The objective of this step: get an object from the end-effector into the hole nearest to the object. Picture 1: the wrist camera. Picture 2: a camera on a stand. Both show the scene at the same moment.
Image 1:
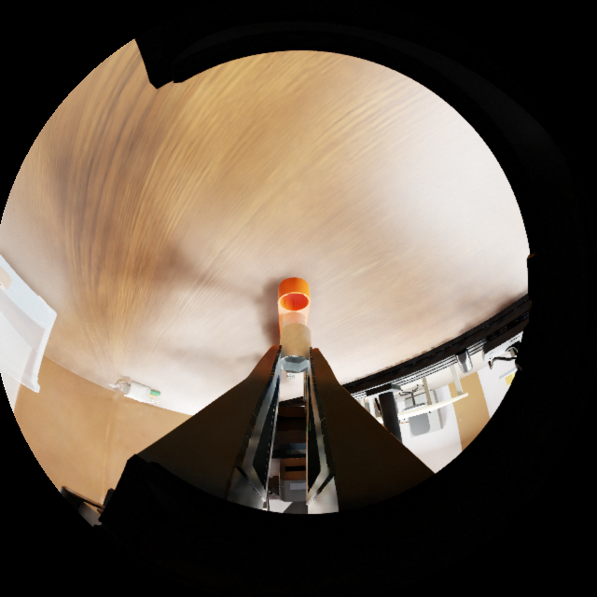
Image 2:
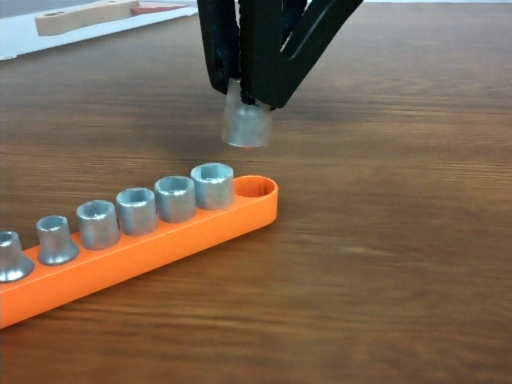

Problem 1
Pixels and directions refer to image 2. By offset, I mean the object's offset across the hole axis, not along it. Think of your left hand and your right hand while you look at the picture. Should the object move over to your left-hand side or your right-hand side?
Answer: It should move over to the right-hand side.

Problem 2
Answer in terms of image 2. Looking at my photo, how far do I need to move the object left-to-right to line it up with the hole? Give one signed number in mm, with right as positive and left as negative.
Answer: +2.5 mm

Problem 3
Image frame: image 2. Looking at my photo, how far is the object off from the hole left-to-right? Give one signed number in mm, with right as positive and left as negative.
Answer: -2.5 mm

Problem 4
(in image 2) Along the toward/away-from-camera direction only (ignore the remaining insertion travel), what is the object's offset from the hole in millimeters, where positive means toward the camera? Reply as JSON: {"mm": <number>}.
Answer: {"mm": 2.4}

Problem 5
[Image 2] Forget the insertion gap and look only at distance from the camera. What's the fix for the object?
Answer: Move it away from the camera.

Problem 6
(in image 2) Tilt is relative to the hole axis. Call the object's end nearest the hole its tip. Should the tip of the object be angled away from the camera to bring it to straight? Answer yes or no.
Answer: yes

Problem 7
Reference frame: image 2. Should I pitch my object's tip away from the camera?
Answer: Yes.

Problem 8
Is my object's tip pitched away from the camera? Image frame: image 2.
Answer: No.

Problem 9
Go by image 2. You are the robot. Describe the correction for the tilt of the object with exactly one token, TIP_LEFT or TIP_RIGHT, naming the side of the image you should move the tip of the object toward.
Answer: TIP_RIGHT

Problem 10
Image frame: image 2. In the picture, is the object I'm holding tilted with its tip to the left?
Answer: Yes
